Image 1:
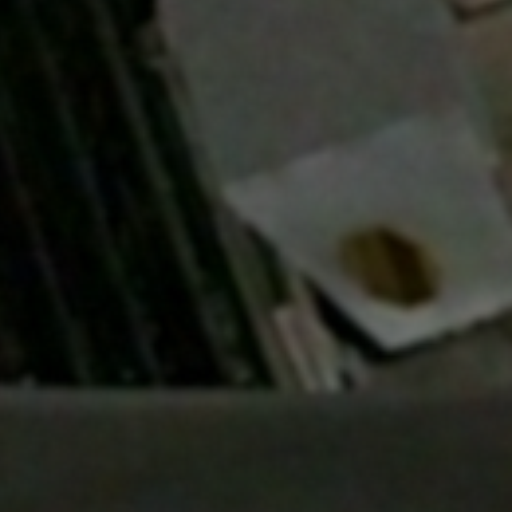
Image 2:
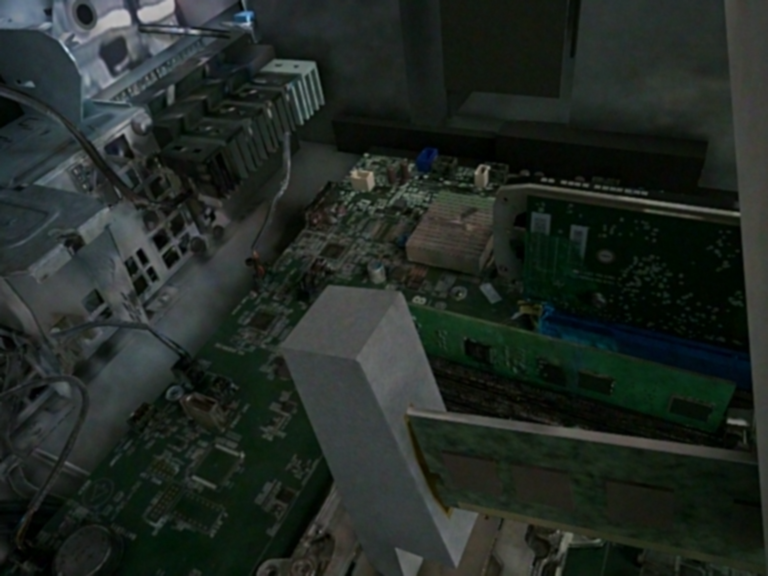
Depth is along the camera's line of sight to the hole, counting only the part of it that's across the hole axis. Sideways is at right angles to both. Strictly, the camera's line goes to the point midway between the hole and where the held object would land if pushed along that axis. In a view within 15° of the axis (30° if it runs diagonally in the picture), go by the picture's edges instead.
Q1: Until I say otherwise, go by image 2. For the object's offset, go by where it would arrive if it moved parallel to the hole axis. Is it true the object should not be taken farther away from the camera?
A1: No
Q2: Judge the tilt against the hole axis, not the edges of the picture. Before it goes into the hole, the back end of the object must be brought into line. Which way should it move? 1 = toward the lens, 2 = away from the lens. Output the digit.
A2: 1
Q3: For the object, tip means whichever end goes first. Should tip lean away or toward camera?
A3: away
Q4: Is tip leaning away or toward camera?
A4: toward
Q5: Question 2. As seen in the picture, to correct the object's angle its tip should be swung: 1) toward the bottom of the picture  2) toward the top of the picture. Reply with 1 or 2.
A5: 2
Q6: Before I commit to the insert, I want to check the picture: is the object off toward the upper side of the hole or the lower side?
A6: It's off toward the upper side in the picture.
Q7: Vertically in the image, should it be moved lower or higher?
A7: Lower
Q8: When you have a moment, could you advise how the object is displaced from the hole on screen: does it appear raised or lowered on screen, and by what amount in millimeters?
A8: Raised, 1.0 mm
